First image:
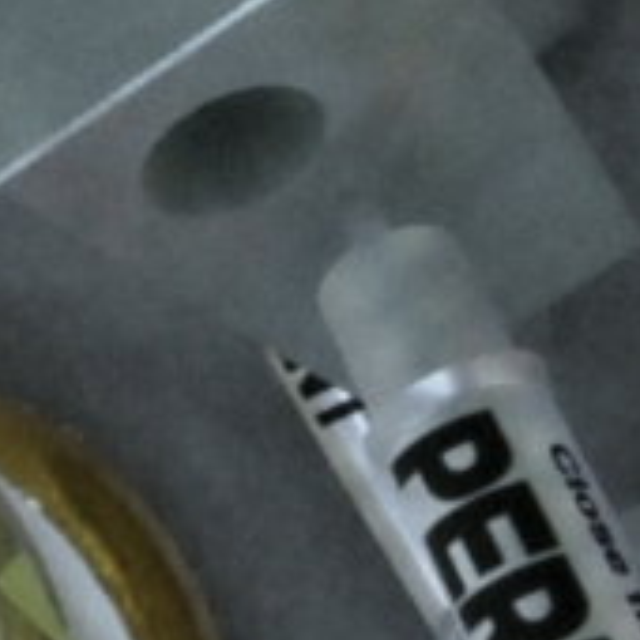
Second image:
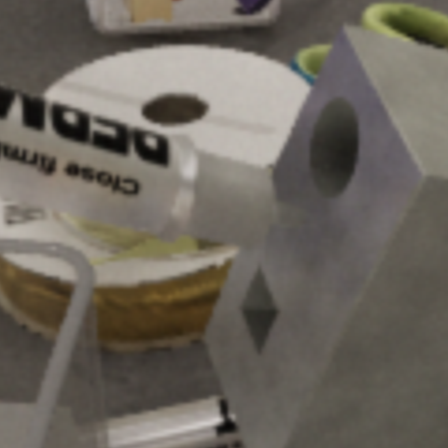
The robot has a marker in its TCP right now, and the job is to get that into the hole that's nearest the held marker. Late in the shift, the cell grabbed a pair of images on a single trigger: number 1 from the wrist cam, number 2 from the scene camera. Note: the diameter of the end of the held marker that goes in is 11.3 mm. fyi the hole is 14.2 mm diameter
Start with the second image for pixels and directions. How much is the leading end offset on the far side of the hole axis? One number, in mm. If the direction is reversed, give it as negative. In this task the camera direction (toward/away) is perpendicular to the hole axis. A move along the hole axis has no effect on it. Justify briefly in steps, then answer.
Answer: The second image: leading end at (304, 218), hole at (333, 147)
The first image: leading end at (347, 193), hole at (235, 153)
Let g be the gap along the axis, d the offset away from the second image's camera, and s the offset downward in the second image
s ≈ 10.4 mm
In the second image it looks 3.0 mm out along the axis: 0.87 g + 0.49 d - 0.02 s = 3.0
In the first image it looks 6.3 mm across the axis (right is positive): -0.61 d + 0.79 s = 6.3
Solving: g = 1.9 mm, d = 3.1 mm
Answer: 3.1
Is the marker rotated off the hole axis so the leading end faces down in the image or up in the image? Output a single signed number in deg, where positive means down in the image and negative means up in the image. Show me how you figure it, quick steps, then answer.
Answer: Leading end at (304, 218)
30 mm back along its center line: (113, 172)
If it were straight, that would be at (107, 189)
The difference has a component of 18.3 px up in the image
At about 8.12 px/mm, that's 18.3 / 8.12 = 2.3 mm
Its tail end leans asin(2.3 / 30) = 4° that way, so its leading end points down in the image
Answer: 4
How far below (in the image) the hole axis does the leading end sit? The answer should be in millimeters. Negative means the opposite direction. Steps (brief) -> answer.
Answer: Leading end at (304, 218), hole at (333, 147)
Gap along the axis ≈ 1.9 mm
Pushed straight in, it lands at (315, 220)
Its miss has a component of 74.1 px down in the image
Scale that way ≈ 7.15 px/mm
Offset = 74.1 / 7.15 = 10.4 mm
Answer: 10.4
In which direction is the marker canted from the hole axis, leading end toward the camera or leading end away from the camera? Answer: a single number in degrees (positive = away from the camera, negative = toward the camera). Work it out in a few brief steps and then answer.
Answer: If it were straight, the marker would be seen about 62° from end-on
It's seen about 59° from end-on
Its tail end leans 62 - 59 = 3° toward the camera, so its leading end points away from the camera
Answer: 3
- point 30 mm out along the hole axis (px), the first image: (414, 505)
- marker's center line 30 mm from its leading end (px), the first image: (510, 518)
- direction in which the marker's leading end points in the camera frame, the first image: [-0.41, -0.76, 0.49]
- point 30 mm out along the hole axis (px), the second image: (137, 109)
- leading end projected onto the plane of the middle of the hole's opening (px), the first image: (337, 174)
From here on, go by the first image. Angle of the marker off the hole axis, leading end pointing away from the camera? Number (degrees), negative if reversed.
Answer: 5
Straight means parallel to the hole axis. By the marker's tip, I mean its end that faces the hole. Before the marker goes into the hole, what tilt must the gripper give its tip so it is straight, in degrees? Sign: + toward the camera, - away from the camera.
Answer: +5°
